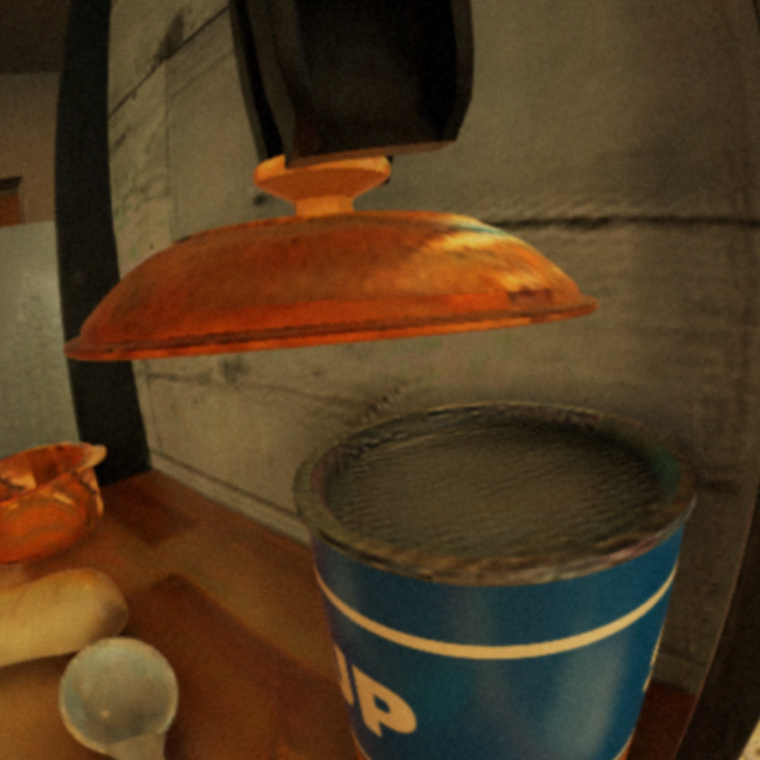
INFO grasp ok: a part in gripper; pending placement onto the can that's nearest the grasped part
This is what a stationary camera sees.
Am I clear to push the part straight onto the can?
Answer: Not yet. Shift the part 25.3 mm right and 4.7 mm towards the camera. Then guide it straight on.
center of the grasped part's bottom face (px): [329, 309]
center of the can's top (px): [494, 454]
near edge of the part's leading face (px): [260, 352]
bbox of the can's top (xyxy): [292, 399, 698, 569]
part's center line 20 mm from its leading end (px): [322, 188]
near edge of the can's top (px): [544, 568]
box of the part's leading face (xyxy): [65, 291, 598, 361]
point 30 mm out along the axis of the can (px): [488, 271]
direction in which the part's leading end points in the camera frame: [0.04, 0.95, 0.32]
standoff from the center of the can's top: 25.6 mm
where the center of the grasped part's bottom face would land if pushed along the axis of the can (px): [346, 455]
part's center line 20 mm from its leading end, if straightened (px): [319, 188]
